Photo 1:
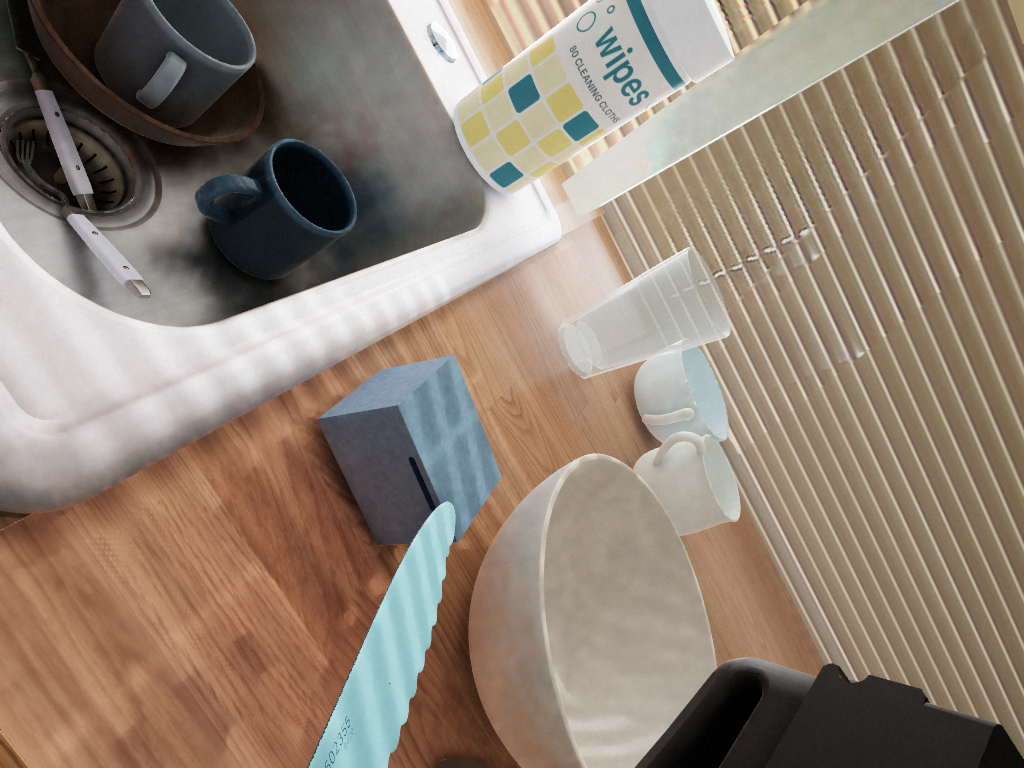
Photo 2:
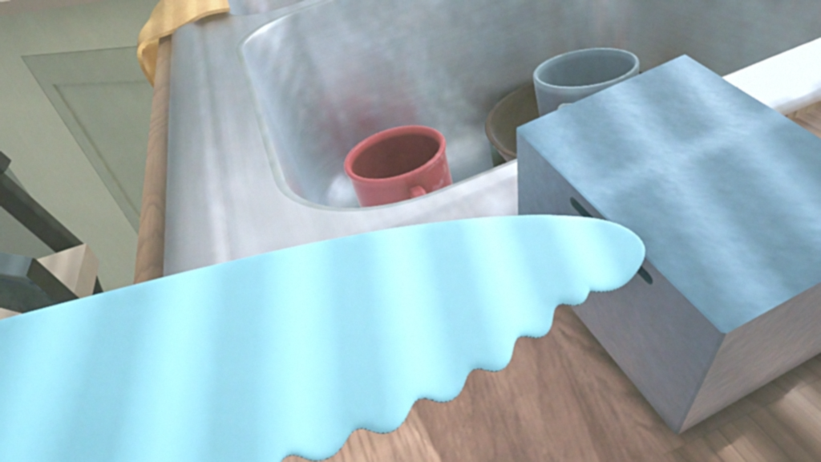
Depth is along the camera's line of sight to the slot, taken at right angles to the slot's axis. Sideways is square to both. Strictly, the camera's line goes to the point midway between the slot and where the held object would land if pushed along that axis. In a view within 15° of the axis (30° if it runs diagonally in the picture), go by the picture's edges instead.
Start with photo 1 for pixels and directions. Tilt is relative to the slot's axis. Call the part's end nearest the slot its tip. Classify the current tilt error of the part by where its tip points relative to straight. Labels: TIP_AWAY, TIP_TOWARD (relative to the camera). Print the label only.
TIP_AWAY
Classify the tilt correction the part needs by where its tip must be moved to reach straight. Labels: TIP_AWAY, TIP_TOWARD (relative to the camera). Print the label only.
TIP_TOWARD
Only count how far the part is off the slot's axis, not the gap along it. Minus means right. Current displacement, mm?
-17.9 mm
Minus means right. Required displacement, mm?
17.9 mm
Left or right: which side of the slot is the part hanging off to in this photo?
right
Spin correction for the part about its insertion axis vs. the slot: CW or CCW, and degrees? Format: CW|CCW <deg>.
CCW 6
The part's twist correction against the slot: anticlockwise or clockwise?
The twist correction is anticlockwise.
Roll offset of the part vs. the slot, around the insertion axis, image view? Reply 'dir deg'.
cw 6
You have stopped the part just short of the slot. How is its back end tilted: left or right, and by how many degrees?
Right, 6°
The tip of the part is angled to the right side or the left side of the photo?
It is angled to the left side.
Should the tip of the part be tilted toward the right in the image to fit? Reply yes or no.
yes
